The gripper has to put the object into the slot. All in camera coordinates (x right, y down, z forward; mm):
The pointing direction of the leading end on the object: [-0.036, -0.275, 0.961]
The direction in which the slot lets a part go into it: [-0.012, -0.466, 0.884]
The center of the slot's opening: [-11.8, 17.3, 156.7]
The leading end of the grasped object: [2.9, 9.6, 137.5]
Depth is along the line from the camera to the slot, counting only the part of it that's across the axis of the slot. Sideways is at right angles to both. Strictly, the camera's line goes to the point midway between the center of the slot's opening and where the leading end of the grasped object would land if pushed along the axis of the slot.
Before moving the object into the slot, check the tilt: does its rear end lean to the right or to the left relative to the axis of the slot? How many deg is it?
Right, 1 deg

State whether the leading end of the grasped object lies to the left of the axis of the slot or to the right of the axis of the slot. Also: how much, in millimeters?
Right, 14 mm

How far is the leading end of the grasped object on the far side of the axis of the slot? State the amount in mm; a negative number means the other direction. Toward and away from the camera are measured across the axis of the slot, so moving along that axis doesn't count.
-16

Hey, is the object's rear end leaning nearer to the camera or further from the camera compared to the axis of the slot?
Nearer
